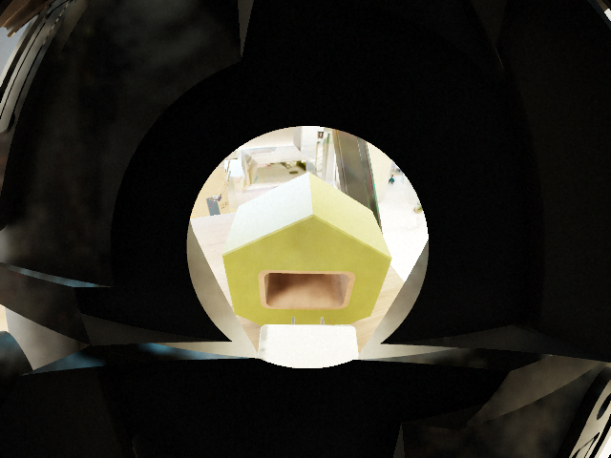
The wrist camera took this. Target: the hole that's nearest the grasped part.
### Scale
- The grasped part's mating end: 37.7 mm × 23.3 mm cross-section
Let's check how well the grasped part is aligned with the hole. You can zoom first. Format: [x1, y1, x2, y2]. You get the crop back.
[220, 230, 370, 380]
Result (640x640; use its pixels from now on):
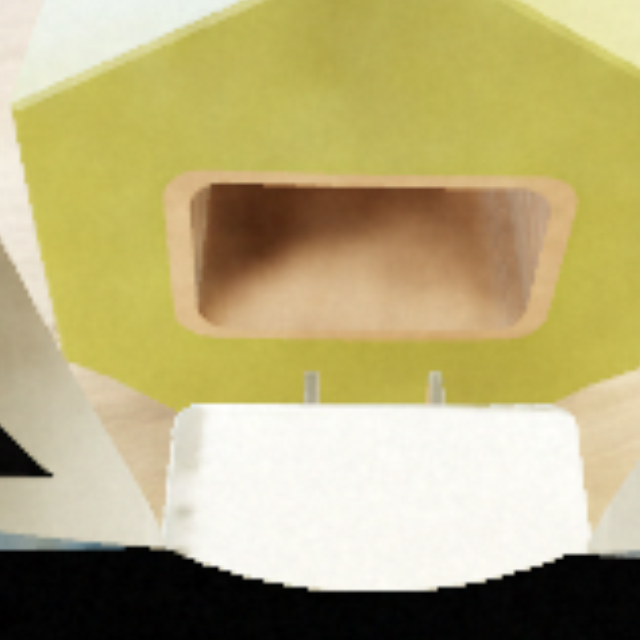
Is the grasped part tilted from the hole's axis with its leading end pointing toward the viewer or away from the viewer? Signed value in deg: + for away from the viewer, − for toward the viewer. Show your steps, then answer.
If it were straight, the grasped part would be seen about 55° from end-on
It's seen about 59° from end-on
Its back end leans 59 - 55 = 4° away from the viewer, so its leading end points toward the viewer
Answer: -4
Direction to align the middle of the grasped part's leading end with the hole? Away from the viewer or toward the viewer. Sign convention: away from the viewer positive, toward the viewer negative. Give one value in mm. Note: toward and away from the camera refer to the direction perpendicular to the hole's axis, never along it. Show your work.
Leading end at (373, 385), hole at (367, 264)
Gap along the axis ≈ 16.5 mm
Pushed straight in, it lands at (368, 266)
Its miss has a component of 2.1 px away from the viewer
Scale that way ≈ 5.72 px/mm
Offset = 2.1 / 5.72 = 0.4 mm
Answer: -0.4
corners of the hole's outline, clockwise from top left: (187, 181), (556, 188), (521, 331), (198, 327)
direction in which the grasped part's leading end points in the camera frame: [-0.01, -0.63, 0.78]
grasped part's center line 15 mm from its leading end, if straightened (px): (378, 511)
